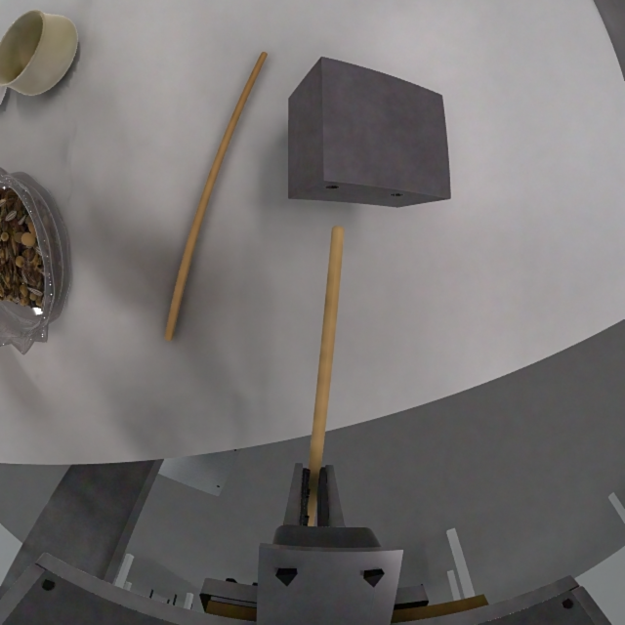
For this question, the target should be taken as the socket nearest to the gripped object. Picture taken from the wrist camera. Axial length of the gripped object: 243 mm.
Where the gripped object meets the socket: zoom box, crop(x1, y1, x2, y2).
crop(260, 140, 430, 310)
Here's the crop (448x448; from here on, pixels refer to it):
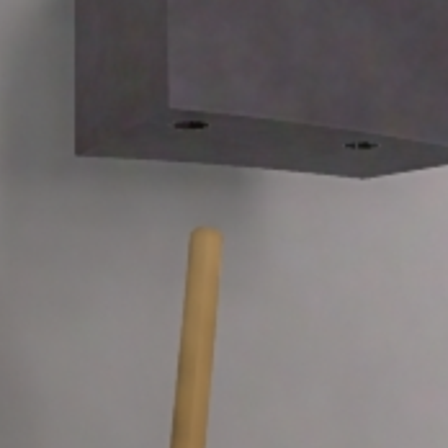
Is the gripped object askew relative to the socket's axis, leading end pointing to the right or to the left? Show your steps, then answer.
Leading end at (207, 228)
30 mm back along its center line: (189, 429)
If it were straight, that would be at (207, 432)
The difference has a component of 18.3 px to the left
At about 6.72 px/mm, that's 18.3 / 6.72 = 2.7 mm
Its rear end leans asin(2.7 / 30) = 5° that way, so its leading end points to the right
Final answer: Right
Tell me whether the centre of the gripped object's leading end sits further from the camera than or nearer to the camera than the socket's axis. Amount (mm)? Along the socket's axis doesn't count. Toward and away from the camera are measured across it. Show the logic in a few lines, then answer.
Leading end at (207, 228), socket at (189, 125)
Gap along the axis ≈ 16.8 mm
Pushed straight in, it lands at (205, 115)
Its miss has a component of 9.7 px nearer to the camera
Scale that way ≈ 1.39 px/mm
Offset = 9.7 / 1.39 = 7.0 mm
Final answer: 7.0 mm nearer
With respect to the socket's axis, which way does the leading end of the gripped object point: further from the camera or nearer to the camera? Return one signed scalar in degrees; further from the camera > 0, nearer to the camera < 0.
-3
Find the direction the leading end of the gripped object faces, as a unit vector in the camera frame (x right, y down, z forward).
[0.08, -0.97, -0.24]
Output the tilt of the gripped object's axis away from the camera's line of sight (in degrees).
88
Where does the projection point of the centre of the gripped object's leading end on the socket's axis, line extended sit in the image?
(191, 232)
